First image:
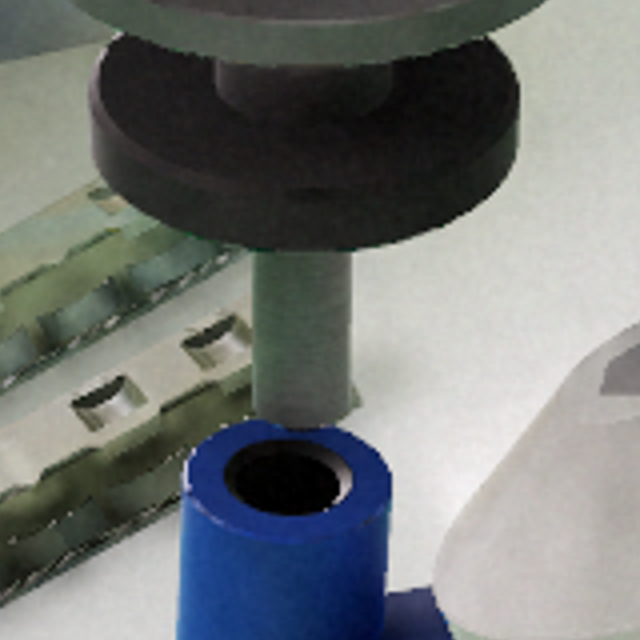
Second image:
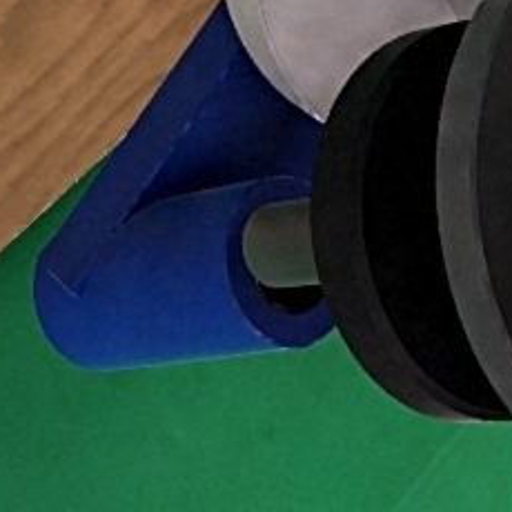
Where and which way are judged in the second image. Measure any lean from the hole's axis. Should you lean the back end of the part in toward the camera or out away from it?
away
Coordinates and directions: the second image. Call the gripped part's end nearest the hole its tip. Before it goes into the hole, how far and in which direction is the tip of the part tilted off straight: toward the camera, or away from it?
2° away from the camera
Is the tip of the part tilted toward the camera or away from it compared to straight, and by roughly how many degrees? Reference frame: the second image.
Away from the camera, 2°
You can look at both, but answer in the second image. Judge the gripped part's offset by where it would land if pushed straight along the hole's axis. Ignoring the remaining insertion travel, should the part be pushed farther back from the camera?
Yes.
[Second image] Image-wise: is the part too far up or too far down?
Too far up
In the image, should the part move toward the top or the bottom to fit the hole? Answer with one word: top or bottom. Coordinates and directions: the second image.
bottom
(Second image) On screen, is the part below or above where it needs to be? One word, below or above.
above
